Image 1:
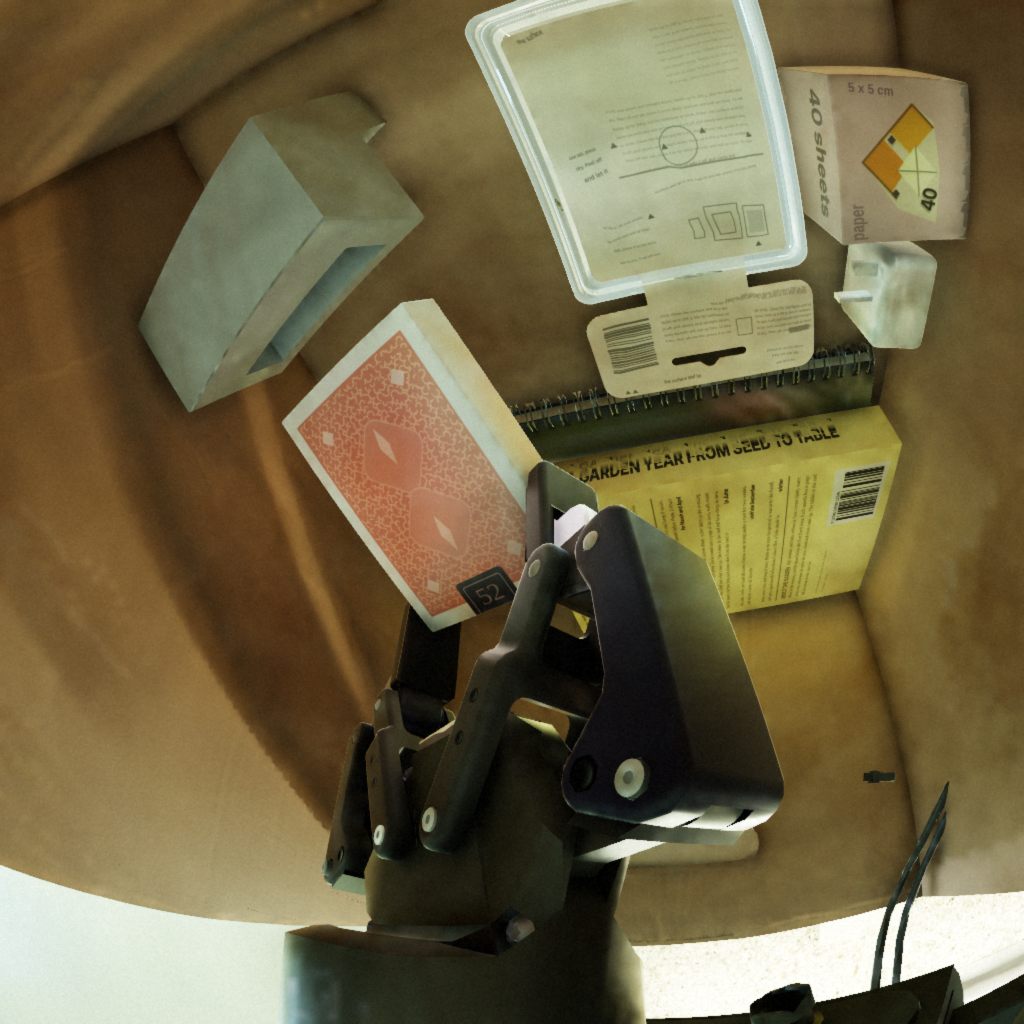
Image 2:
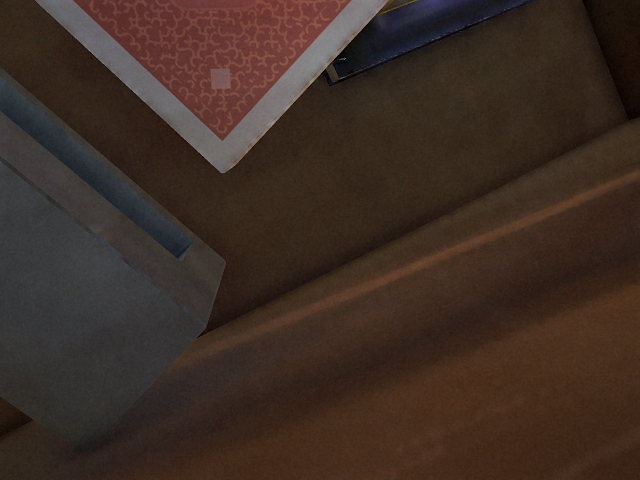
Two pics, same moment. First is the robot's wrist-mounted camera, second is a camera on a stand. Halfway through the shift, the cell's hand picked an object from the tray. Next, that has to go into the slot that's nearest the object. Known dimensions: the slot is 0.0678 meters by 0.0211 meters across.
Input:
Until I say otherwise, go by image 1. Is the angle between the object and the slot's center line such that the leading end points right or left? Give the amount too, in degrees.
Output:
1 degree right
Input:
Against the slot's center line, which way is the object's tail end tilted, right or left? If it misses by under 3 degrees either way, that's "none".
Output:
none
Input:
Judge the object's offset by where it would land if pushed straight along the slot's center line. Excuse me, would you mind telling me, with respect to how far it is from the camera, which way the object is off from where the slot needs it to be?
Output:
Too near the camera
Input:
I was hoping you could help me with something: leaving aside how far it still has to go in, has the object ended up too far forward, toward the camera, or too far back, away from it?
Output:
forward
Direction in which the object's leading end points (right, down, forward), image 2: [-0.70, 0.70, 0.15]
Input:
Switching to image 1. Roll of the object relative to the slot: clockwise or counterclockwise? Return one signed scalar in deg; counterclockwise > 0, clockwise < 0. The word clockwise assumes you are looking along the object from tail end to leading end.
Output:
-3
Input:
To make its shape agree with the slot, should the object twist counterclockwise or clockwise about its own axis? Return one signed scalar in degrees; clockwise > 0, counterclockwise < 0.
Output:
-3
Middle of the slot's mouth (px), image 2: (86, 165)
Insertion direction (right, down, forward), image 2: [-0.69, 0.71, 0.12]
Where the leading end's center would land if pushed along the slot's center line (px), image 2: (62, 151)
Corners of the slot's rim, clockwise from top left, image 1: (346, 247), (387, 244), (283, 361), (244, 376)
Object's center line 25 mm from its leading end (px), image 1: (392, 424)
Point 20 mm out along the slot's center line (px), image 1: (340, 357)
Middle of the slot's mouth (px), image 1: (308, 312)
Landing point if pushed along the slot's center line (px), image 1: (309, 304)
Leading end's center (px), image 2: (126, 76)
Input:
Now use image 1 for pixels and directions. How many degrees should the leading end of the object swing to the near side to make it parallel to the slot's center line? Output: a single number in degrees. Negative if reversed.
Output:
1
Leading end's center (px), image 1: (349, 362)
